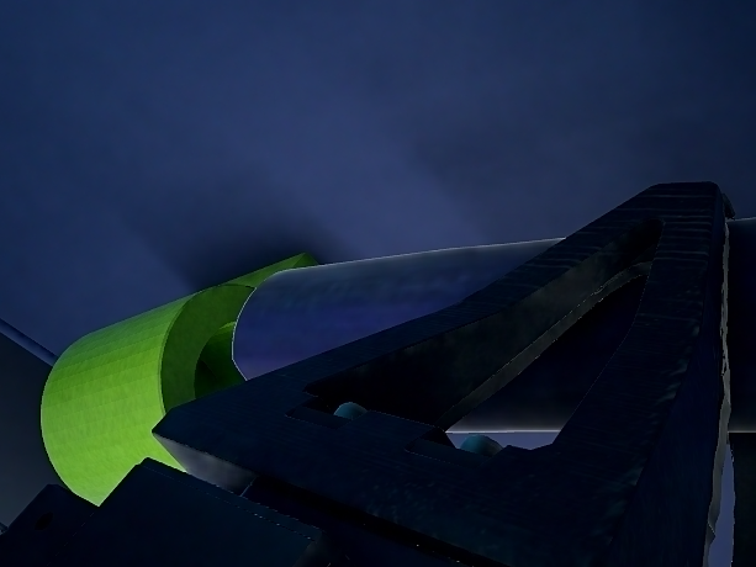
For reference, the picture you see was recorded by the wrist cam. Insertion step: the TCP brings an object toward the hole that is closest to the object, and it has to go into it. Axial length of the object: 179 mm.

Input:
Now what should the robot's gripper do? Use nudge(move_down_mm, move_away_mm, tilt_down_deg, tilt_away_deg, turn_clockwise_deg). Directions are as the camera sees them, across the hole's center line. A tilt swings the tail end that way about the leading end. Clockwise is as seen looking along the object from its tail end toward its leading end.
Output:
nudge(6.1, 20.3, -9, 0, 0)
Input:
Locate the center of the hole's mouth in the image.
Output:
(249, 387)
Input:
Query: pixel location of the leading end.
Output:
(289, 349)
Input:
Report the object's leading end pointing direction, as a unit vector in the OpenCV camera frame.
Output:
[-0.75, 0.07, 0.65]
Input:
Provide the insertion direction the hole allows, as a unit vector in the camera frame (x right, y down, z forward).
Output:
[-0.72, 0.23, 0.66]
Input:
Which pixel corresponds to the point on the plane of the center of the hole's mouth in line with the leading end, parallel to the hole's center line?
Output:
(180, 380)
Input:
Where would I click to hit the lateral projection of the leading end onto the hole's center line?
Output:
(358, 358)
